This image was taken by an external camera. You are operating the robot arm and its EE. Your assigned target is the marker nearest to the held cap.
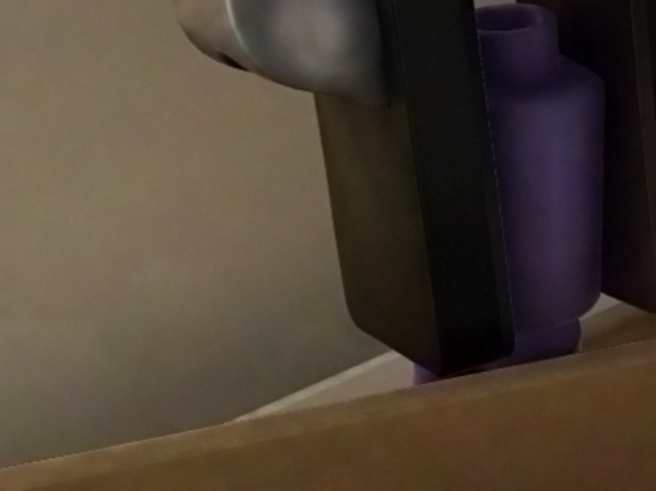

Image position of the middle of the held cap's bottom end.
[513, 298]
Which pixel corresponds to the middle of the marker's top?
[499, 325]
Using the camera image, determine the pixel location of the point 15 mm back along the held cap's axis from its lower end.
[506, 142]
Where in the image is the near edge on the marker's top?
[497, 372]
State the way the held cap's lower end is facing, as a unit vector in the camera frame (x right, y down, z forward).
[0.09, 0.86, 0.50]
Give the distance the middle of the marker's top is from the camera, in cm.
20.2 cm
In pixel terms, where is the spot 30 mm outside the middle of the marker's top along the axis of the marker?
[510, 34]
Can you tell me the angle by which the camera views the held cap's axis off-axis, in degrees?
65
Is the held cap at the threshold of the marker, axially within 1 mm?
no
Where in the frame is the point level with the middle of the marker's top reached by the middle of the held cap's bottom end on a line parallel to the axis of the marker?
[511, 366]
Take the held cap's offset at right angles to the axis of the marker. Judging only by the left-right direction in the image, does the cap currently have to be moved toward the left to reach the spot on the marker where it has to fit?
Yes
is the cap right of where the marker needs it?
yes
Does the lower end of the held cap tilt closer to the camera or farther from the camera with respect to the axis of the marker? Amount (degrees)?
7° closer
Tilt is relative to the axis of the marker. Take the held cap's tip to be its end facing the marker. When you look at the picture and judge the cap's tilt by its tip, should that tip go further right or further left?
The tip should go further left.
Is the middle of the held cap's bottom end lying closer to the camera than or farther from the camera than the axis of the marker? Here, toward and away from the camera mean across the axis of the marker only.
closer
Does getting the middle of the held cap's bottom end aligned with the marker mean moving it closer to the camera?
no
